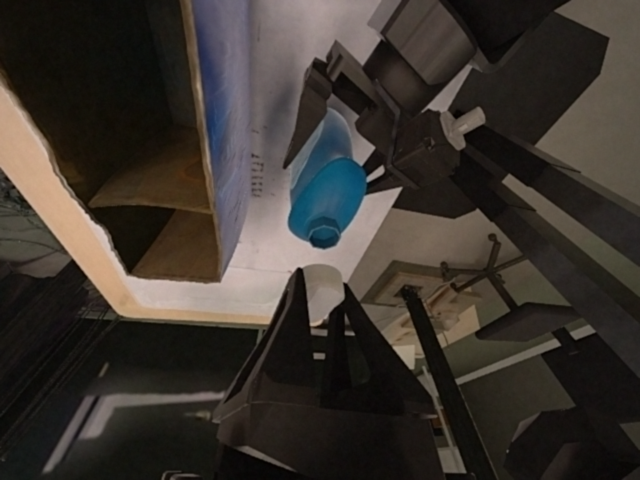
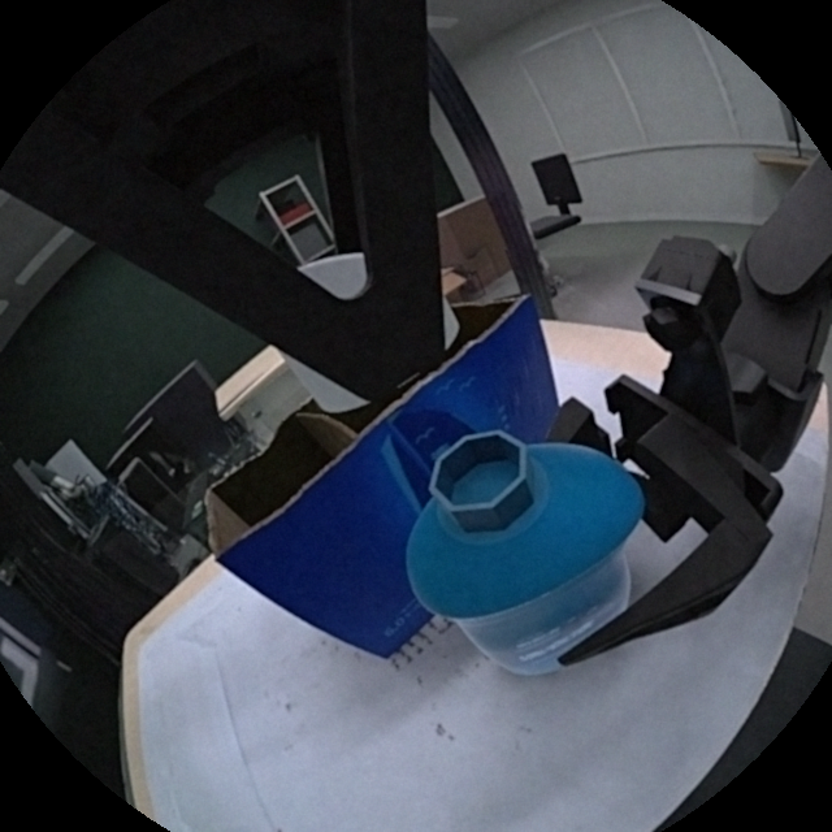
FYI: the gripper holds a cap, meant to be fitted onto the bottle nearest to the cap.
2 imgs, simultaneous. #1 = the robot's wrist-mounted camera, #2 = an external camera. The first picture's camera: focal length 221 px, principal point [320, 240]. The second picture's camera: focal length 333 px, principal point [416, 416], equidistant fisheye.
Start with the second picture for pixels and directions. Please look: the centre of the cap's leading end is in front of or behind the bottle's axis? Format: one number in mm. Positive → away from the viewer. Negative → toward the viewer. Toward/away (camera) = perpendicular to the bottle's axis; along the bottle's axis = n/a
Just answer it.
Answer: +3

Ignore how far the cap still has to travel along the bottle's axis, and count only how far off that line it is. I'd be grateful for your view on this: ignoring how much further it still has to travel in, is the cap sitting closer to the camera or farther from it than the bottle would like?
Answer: farther

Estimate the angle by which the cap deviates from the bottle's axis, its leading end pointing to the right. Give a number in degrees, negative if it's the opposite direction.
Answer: +1

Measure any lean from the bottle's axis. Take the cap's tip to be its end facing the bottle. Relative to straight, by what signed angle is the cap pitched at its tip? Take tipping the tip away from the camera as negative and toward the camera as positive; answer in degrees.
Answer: +3°

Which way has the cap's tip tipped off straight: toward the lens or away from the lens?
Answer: Toward the lens, by 3°.
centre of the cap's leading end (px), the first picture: [318, 278]
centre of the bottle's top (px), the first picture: [324, 238]
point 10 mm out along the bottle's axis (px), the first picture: [325, 247]
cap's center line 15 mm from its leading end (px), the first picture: [318, 298]
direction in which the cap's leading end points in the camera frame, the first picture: [0.00, -0.69, 0.72]
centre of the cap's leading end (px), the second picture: [385, 359]
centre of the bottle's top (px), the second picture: [477, 467]
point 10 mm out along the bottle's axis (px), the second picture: [463, 440]
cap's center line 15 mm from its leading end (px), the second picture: [346, 295]
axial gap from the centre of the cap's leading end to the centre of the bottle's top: 35 mm
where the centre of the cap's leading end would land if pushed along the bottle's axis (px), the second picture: [452, 472]
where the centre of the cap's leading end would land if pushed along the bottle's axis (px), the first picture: [316, 241]
